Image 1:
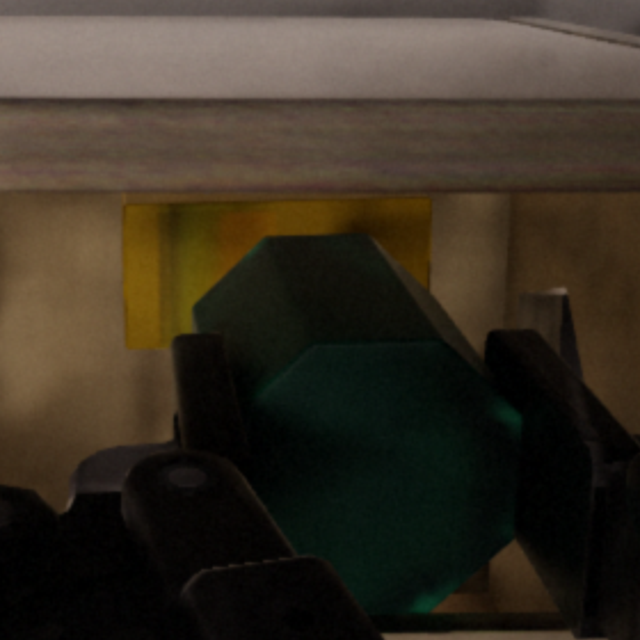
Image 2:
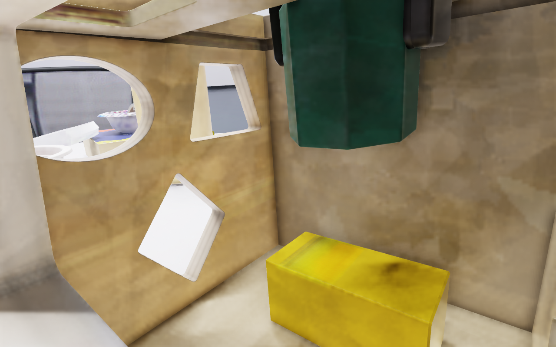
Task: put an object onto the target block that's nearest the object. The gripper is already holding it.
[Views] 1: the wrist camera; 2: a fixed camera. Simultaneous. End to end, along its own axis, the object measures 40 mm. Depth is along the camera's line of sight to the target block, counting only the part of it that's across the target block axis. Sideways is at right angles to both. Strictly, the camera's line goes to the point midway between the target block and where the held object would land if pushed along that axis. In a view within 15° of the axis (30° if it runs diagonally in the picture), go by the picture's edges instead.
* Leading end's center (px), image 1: x=312, y=348
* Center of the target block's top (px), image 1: x=278, y=274
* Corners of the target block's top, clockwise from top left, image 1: x=122, y=202, x=433, y=196, x=430, y=344, x=124, y=351
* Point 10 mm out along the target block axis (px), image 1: x=286, y=289
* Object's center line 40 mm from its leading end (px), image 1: x=367, y=482
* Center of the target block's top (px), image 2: x=351, y=264
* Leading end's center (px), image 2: x=349, y=133
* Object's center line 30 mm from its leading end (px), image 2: x=345, y=34
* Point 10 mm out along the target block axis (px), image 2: x=351, y=239
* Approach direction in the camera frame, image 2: [0.06, 0.96, 0.27]
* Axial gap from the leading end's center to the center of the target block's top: 47.5 mm
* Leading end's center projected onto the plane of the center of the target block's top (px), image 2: x=349, y=261
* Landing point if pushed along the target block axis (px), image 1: x=270, y=267
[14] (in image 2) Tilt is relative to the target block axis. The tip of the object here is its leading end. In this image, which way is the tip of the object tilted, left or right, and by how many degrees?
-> Right, 2.2 degrees
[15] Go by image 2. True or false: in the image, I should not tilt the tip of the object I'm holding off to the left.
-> False
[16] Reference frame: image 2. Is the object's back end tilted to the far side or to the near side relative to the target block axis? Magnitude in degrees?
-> Near side, 4.2°
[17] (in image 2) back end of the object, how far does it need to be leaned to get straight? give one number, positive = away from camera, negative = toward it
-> +4.2°
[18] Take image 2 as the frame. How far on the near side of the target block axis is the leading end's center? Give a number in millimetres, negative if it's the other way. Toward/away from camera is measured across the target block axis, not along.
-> -2.1
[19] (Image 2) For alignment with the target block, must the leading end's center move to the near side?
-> Yes
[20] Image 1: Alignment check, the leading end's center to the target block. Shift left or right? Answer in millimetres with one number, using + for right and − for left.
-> 0.7
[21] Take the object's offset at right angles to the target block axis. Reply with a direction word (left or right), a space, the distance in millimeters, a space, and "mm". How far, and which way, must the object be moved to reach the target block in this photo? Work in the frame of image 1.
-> right 0.7 mm
